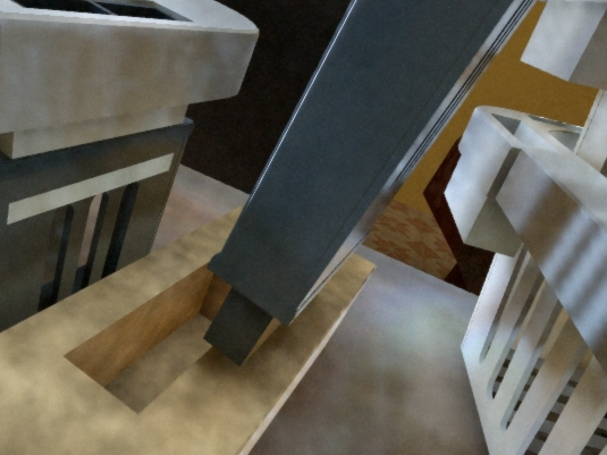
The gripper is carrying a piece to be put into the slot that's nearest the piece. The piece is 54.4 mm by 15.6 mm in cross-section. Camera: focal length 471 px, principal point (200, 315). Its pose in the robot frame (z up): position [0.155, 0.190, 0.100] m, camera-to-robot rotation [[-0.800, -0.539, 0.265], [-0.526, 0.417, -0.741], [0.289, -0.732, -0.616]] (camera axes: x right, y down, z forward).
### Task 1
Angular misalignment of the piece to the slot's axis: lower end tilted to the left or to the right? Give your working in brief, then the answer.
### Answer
Lower end at (260, 315)
50 mm back along its center line: (405, 91)
If it were straight, that would be at (378, 80)
The difference has a component of 31.0 px to the right
At about 6.37 px/mm, that's 31.0 / 6.37 = 4.9 mm
Its rear end leans asin(4.9 / 50) = 6° that way, so its lower end points to the left
So: Left
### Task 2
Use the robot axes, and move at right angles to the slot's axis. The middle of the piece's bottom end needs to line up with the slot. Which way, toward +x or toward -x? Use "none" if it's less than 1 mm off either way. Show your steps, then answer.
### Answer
Move to the right ≈ -14.2 mm, along [-0.96, -0.28, 0.00]
Move away from the viewer ≈ -7.8 mm, along [0.28, -0.96, 0.00]
x: -14.2 × -0.96 + -7.8 × 0.28 = 11.4 mm
So: +x
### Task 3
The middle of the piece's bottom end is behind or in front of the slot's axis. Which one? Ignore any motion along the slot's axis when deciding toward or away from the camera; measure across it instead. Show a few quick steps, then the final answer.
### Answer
Lower end at (260, 315), slot at (189, 315)
Gap along the axis ≈ 2.0 mm
Pushed straight in, it lands at (257, 321)
Its miss has a component of 21.6 px away from the viewer
Scale that way ≈ 2.77 px/mm
Offset = 21.6 / 2.77 = 7.8 mm
So: Behind
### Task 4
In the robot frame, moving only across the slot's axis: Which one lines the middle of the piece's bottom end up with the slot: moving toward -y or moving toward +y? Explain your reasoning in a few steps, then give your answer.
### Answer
Move to the right ≈ -14.2 mm, along [-0.96, -0.28, 0.00]
Move away from the viewer ≈ -7.8 mm, along [0.28, -0.96, 0.00]
y: -14.2 × -0.28 + -7.8 × -0.96 = 11.5 mm
So: +y
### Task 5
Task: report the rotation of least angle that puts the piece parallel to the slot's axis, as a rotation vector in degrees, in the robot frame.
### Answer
[-4, 5, 0]
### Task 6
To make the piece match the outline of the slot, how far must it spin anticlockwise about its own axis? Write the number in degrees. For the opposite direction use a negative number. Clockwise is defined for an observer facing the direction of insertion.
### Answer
-1
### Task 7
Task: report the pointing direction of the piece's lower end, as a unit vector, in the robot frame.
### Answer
[0.08, 0.07, -0.99]
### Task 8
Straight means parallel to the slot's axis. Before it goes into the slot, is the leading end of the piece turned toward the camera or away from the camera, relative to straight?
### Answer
toward
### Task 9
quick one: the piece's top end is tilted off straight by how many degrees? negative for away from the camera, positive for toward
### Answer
-3°
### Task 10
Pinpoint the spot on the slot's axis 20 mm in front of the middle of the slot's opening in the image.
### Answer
(218, 237)
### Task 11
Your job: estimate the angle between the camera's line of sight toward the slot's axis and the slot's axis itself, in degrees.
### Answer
51°
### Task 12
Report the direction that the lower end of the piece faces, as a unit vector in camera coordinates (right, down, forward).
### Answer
[-0.39, 0.72, 0.58]
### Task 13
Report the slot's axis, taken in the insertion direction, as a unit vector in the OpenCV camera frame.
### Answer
[-0.29, 0.73, 0.62]
